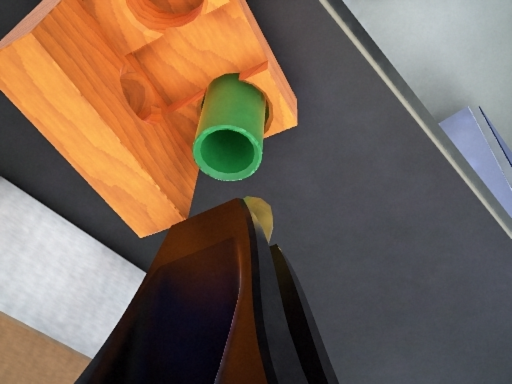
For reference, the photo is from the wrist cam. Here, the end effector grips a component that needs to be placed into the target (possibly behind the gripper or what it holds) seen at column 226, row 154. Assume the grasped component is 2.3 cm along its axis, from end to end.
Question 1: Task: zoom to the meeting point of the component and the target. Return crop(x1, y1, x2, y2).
crop(140, 100, 320, 280)
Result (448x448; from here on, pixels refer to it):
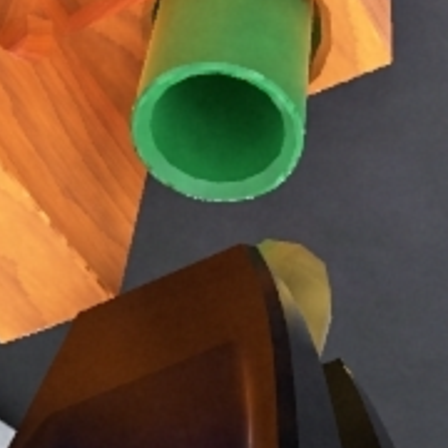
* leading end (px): [286, 266]
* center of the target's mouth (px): [216, 136]
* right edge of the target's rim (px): [290, 145]
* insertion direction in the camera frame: [0.05, -0.66, 0.75]
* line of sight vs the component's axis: 51°
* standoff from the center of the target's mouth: 9.0 mm
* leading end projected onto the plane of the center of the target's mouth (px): [291, 209]
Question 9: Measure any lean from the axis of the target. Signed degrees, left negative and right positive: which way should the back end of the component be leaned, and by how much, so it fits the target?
+10°
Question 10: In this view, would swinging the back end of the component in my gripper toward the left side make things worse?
Yes
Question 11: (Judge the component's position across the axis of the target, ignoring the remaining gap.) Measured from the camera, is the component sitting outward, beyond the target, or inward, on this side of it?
Outward
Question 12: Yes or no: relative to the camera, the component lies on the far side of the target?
Yes
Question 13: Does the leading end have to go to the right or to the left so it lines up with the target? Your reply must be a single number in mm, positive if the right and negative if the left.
-8.8
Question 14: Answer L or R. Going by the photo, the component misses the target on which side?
R
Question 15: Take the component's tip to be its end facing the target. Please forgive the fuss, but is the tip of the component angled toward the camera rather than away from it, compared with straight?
Yes
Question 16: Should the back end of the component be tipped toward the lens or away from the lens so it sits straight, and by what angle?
Toward the lens, 8°
